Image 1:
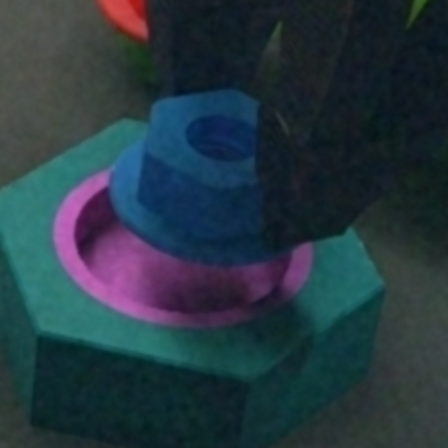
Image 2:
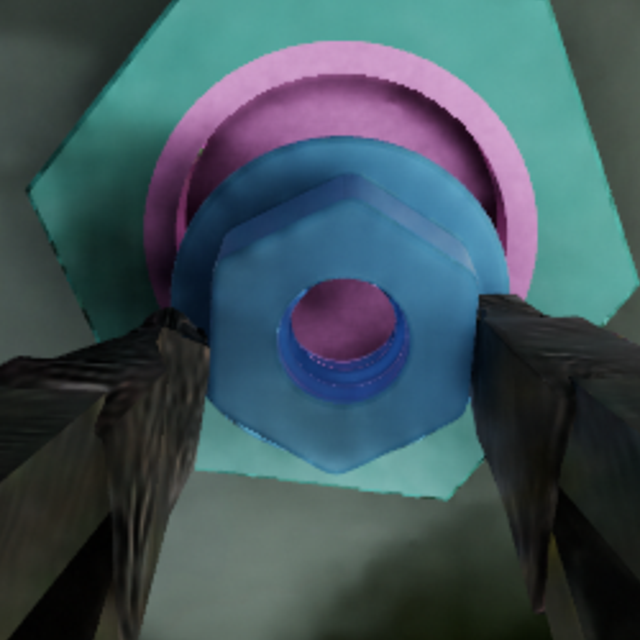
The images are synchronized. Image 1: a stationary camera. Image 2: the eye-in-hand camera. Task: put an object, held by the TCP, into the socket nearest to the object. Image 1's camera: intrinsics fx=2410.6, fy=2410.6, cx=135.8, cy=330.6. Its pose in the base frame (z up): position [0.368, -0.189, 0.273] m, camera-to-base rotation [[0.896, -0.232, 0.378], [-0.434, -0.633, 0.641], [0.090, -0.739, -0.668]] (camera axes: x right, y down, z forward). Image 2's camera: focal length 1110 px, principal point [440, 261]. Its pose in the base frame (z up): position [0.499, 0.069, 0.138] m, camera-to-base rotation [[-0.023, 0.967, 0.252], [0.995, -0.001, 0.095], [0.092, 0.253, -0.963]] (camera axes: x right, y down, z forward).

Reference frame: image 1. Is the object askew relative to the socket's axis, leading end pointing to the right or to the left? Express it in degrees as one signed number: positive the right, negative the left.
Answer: -1

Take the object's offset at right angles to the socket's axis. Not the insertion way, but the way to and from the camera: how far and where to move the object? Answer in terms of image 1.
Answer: 2 mm closer to the camera

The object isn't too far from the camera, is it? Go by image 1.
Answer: Yes, it is.

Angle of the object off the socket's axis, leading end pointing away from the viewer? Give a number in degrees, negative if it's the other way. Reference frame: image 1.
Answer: -1
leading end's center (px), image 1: [213, 200]
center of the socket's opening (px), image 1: [183, 240]
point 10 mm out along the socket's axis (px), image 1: [189, 192]
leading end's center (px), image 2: [342, 299]
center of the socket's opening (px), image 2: [343, 240]
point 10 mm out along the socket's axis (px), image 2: [344, 263]
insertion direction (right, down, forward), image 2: [-0.09, -0.25, 0.96]
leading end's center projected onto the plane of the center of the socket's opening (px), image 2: [342, 280]
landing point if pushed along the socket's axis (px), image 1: [208, 234]

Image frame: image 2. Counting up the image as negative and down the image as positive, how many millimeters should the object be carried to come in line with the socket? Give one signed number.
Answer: -5 mm

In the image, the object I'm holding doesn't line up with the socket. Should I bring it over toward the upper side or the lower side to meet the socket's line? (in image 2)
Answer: upper
